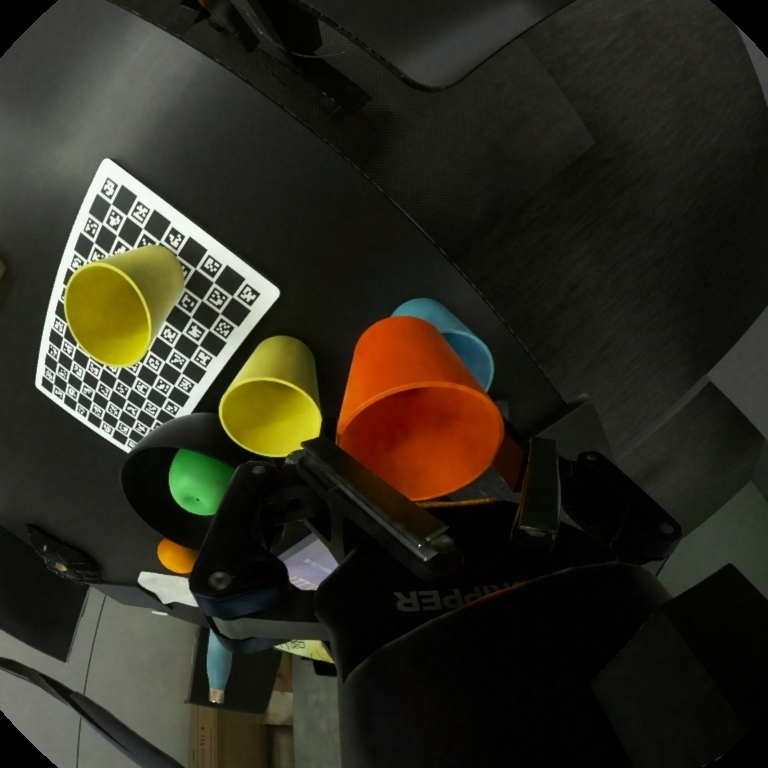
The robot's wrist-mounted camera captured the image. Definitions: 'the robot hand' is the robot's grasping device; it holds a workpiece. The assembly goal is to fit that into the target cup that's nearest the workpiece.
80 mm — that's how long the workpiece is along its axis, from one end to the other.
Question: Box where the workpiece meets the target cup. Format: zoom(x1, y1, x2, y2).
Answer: zoom(310, 190, 620, 500)
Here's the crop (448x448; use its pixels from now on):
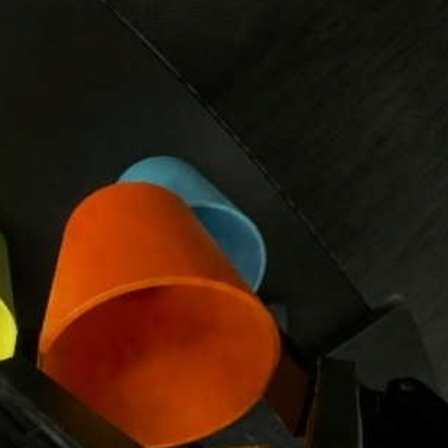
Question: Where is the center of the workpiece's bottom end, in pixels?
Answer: (130, 240)
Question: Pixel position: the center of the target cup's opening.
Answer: (189, 274)
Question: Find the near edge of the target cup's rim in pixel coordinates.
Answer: (170, 211)
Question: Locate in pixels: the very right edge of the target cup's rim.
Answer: (261, 250)
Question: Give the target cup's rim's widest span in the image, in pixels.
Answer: 152 px
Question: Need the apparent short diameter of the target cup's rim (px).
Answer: 120 px
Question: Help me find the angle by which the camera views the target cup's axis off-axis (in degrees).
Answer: 38°
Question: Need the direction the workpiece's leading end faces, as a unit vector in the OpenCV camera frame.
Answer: [-0.08, -0.60, 0.80]
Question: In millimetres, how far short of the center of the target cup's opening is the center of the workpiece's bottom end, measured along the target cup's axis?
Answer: 5.2 mm
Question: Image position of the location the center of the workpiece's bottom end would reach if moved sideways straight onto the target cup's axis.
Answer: (192, 280)
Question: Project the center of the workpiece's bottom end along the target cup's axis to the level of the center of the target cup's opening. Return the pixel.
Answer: (129, 234)
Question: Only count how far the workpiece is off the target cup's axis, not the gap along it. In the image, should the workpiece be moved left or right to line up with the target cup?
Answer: Right
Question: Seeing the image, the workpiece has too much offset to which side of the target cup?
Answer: The left
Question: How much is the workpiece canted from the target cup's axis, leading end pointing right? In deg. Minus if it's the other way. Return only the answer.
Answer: 1
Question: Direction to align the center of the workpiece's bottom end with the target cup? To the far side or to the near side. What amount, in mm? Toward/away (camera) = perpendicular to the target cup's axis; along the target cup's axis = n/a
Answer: Far side, 32.4 mm
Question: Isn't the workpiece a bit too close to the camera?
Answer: Yes
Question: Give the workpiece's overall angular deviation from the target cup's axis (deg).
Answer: 1°
